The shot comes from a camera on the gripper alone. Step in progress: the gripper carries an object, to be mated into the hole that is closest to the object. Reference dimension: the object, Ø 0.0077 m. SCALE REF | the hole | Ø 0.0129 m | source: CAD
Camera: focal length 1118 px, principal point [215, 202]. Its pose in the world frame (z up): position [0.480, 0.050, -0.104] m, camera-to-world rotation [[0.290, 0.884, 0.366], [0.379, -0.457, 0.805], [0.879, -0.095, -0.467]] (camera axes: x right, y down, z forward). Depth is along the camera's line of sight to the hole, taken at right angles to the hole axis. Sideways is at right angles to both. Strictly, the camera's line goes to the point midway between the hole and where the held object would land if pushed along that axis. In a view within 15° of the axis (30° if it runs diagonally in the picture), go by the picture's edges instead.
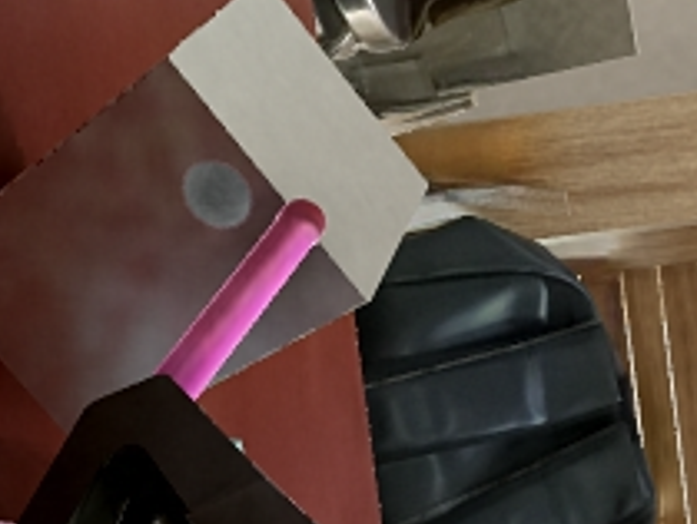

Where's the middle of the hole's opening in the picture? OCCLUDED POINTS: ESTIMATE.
[217, 195]
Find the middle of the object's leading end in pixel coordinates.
[309, 212]
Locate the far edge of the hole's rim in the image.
[200, 218]
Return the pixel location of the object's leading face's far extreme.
[301, 222]
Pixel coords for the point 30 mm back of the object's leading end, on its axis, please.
[207, 344]
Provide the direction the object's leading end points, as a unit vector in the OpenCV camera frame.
[0.55, -0.65, 0.52]
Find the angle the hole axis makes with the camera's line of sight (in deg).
36°
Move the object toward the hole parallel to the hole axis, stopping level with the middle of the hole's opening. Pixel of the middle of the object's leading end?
[332, 177]
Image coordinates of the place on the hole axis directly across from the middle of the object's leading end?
[189, 228]
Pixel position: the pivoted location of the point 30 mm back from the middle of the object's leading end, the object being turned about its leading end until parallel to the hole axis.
[243, 310]
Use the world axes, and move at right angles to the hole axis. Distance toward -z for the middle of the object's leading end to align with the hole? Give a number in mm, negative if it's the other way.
23
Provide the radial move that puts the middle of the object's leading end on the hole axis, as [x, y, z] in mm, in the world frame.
[0.9, 0.0, -23.0]
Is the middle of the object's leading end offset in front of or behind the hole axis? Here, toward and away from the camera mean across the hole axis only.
In front
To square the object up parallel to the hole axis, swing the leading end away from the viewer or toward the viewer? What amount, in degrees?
Away, 22°
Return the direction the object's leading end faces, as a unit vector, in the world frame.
[-0.23, 0.92, 0.31]
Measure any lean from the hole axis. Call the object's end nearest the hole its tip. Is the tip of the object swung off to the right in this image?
Yes.
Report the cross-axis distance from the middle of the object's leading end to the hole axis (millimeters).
23 mm
